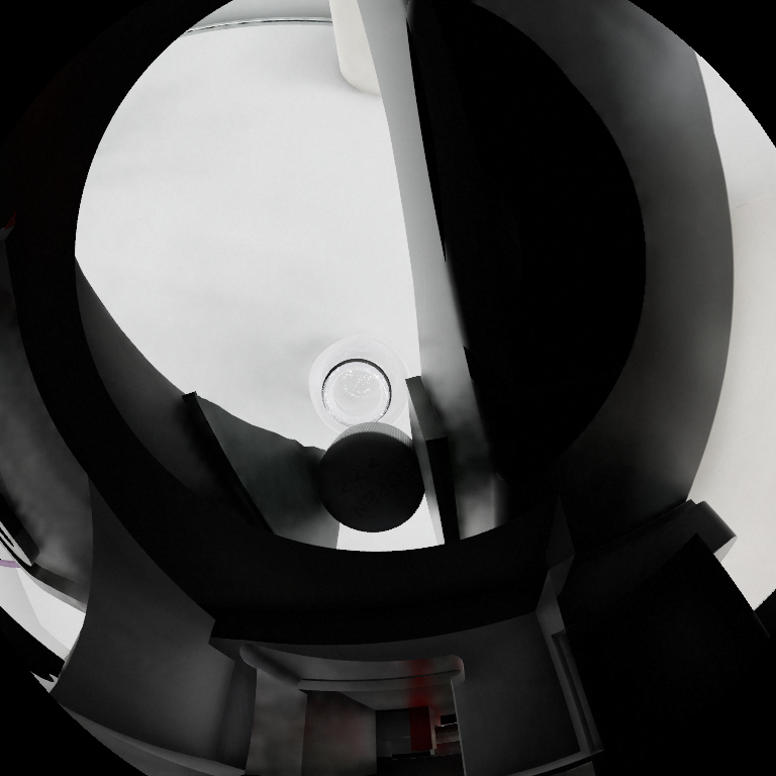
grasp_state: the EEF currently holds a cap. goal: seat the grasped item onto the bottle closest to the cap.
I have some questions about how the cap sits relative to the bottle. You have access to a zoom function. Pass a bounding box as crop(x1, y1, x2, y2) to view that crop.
crop(250, 270, 490, 510)
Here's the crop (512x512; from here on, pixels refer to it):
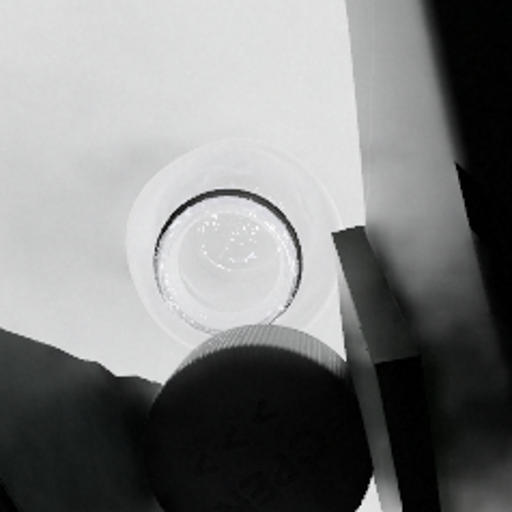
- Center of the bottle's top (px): (225, 272)
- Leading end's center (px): (264, 425)
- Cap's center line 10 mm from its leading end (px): (258, 450)
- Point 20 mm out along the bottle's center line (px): (221, 288)
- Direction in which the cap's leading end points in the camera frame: [0.04, -0.07, 1.00]
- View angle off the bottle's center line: 7°
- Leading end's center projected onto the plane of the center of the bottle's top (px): (260, 369)
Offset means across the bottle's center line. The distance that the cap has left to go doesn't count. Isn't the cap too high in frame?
No
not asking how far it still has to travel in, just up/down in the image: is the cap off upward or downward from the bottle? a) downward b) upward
a
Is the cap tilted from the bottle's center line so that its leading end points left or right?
Right
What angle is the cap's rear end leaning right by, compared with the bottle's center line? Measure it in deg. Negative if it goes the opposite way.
-6
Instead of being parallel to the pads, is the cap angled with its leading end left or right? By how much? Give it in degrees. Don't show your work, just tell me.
0°
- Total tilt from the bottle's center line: 6°
